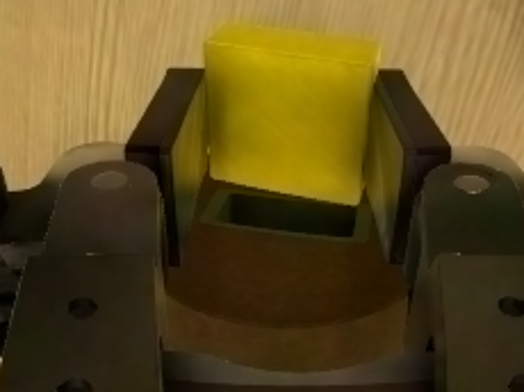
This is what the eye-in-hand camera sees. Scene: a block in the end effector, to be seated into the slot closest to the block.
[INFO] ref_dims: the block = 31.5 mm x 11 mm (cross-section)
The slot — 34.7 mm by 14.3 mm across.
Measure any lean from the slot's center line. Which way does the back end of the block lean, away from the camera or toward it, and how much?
Toward the camera, 7.0 degrees.
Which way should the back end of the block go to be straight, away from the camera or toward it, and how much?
Away from the camera, 7.0 degrees.
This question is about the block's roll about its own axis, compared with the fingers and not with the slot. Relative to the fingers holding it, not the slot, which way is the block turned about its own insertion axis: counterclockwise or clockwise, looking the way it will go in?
Clockwise
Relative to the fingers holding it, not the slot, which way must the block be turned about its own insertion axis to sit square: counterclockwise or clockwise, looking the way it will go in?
Counterclockwise
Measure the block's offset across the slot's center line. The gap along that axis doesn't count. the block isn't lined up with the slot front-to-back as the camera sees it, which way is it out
forward, toward the camera
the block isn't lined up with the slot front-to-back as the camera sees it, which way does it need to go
back, away from the camera
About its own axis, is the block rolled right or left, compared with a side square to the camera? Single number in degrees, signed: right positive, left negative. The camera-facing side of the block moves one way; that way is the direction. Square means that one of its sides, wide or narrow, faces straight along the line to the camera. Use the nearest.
-14.7
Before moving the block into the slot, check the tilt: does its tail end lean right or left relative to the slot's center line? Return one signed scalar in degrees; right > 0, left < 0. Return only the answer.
0.7
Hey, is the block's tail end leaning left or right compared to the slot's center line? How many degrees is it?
0.7 degrees right
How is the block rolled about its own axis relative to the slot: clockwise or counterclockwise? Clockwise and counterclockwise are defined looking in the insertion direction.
Clockwise
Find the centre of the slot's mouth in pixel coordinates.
(287, 214)
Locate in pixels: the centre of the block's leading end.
(288, 179)
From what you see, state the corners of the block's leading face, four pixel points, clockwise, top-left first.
(227, 151), (367, 176), (358, 209), (208, 179)
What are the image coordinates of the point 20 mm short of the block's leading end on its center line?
(291, 97)
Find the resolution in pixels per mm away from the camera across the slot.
2.2
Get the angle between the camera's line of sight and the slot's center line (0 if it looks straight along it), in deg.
55.3
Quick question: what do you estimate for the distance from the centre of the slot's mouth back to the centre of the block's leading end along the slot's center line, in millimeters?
23
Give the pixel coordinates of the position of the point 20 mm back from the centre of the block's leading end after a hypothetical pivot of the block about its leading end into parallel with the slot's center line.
(289, 91)
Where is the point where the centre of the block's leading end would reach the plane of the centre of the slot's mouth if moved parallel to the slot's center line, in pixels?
(287, 263)
